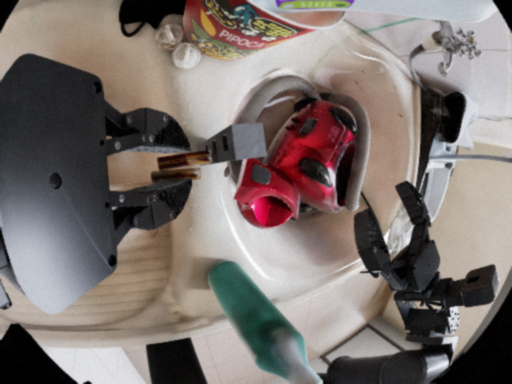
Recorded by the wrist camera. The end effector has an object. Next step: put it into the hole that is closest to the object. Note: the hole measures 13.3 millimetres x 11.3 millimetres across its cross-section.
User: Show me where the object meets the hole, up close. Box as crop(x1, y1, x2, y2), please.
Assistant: crop(150, 90, 250, 190)
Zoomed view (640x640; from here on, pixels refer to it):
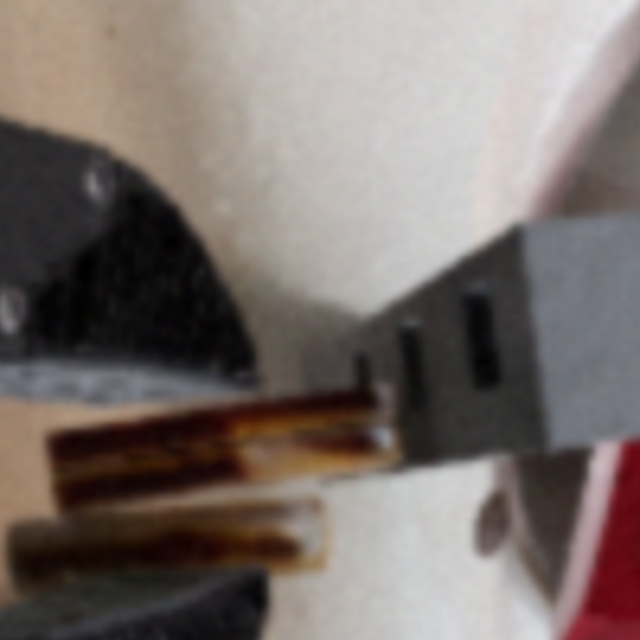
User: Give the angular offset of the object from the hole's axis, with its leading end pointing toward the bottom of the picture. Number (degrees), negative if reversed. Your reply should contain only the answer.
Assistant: 1
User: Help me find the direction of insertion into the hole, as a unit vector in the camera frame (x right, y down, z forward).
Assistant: [0.89, -0.18, 0.41]
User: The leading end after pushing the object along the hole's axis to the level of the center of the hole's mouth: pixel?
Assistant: (407, 423)
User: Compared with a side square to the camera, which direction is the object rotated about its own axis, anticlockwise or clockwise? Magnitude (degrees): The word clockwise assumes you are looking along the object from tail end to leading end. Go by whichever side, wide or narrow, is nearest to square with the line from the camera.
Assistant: Can't tell exactly from this view: probably between 3 degrees clockwise and 36 degrees anticlockwise. I'd look again from closer, or from another side.
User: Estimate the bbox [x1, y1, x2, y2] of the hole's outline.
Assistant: [398, 317, 428, 412]
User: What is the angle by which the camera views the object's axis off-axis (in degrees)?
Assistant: 77 degrees
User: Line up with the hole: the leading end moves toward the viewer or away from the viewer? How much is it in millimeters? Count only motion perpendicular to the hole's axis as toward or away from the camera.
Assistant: Hard to tell from this view: somewhere between 21.0 mm toward and 5.0 mm toward. I'd look again from closer, or from another side.
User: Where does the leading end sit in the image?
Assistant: (392, 425)
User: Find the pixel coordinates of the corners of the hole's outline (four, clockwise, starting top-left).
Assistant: (398, 328), (416, 317), (428, 406), (409, 412)
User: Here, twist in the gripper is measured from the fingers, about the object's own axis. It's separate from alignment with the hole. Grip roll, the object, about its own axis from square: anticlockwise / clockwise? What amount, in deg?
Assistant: Can't tell exactly from this view: probably between 21 degrees clockwise and 18 degrees anticlockwise. I'd look again from closer, or from another side.
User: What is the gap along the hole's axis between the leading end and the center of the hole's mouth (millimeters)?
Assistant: 2.5 mm
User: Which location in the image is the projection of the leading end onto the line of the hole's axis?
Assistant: (397, 368)
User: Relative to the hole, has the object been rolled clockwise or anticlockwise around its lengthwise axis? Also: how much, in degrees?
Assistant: Unclear from this view: probably between 14 degrees clockwise and 25 degrees anticlockwise. I'd look again from closer, or from another side.
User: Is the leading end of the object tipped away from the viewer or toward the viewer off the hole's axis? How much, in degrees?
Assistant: Toward, 1 degree
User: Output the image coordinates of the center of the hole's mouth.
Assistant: (412, 366)
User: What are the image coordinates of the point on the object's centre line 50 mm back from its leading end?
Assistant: (73, 471)
